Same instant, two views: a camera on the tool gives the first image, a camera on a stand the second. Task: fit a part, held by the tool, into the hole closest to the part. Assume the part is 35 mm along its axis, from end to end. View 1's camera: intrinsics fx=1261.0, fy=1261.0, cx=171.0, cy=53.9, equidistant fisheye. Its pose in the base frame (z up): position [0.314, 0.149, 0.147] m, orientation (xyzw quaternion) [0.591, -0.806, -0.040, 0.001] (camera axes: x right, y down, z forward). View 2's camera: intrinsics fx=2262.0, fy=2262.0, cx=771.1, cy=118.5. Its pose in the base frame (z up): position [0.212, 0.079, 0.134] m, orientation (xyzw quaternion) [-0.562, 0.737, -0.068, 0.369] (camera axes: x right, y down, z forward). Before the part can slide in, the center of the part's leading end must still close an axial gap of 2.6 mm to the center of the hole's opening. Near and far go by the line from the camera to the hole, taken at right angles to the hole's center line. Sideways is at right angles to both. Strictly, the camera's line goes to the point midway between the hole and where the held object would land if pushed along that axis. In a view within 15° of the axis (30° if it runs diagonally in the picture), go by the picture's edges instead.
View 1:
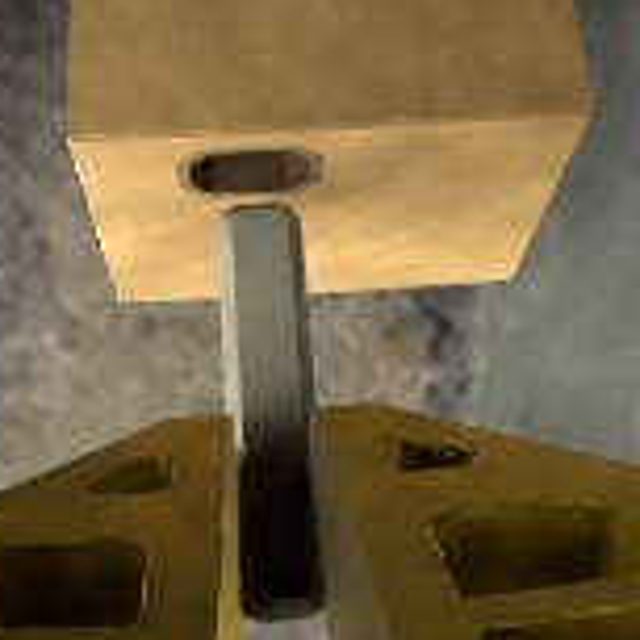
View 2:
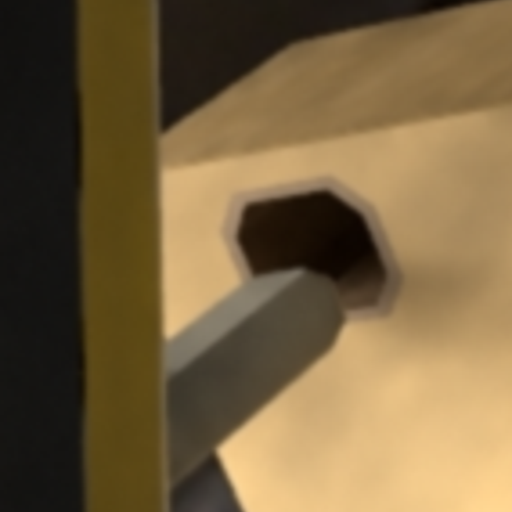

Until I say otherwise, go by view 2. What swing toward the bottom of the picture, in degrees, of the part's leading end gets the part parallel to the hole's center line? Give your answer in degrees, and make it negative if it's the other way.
-1
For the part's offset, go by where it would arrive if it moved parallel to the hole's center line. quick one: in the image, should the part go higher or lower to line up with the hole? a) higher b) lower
a
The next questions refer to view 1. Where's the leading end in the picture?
(257, 209)
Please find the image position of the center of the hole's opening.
(250, 172)
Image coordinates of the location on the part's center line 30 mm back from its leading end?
(279, 557)
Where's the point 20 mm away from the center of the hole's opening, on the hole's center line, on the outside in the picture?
(261, 400)
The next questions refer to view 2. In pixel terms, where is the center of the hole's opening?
(310, 254)
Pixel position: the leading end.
(306, 300)
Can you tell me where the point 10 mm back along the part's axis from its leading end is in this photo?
(213, 375)
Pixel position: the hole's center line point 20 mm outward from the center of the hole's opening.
(118, 418)
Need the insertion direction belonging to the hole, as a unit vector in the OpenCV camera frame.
[0.37, -0.40, 0.84]
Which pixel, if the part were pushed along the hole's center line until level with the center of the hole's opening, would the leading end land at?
(328, 281)
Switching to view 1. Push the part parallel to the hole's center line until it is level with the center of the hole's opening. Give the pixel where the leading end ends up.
(255, 182)
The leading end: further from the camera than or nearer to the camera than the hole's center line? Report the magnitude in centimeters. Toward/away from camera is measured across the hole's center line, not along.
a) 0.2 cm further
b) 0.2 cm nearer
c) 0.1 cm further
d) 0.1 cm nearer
a
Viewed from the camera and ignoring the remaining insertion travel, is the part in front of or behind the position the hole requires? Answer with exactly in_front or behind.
behind
